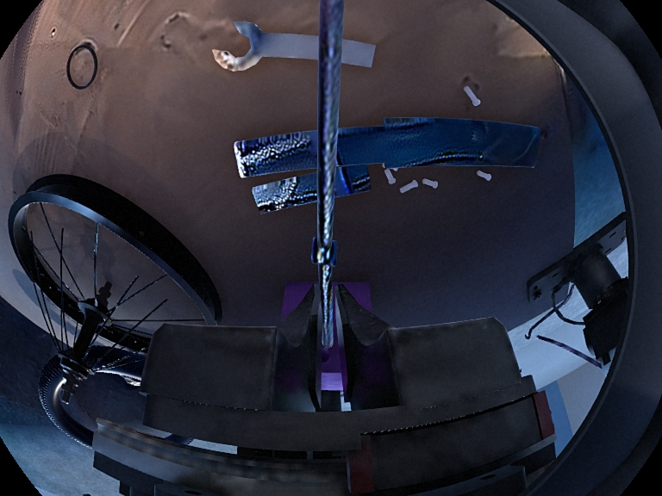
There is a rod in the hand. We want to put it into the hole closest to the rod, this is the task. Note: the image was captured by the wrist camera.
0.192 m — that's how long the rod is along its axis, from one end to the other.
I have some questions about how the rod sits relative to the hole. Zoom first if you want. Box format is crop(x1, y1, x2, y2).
crop(300, 300, 400, 400)
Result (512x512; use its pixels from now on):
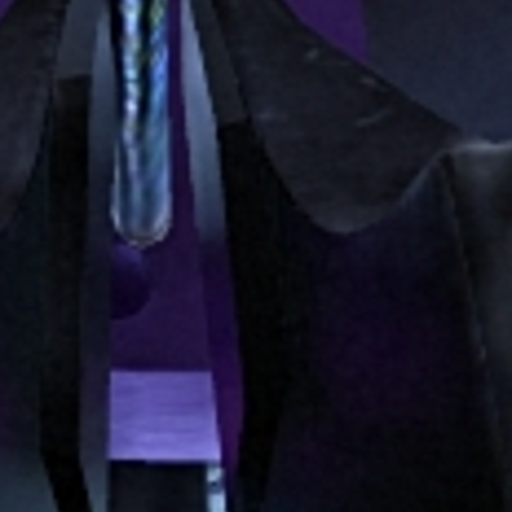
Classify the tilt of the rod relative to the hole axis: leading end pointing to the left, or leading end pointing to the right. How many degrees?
1° left
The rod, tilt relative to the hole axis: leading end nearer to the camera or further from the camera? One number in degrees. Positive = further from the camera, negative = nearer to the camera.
-1
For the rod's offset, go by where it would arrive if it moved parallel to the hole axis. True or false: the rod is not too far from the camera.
False
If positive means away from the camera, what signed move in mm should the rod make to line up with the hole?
-5.7 mm
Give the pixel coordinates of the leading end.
[141, 217]
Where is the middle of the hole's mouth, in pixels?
[114, 281]
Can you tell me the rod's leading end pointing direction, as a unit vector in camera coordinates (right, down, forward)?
[-0.02, 0.72, 0.69]
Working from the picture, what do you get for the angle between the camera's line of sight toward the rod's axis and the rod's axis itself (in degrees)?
25
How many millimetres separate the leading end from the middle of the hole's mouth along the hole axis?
9.7 mm
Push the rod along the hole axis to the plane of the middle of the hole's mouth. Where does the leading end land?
[142, 244]
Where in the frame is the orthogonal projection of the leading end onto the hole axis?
[112, 255]
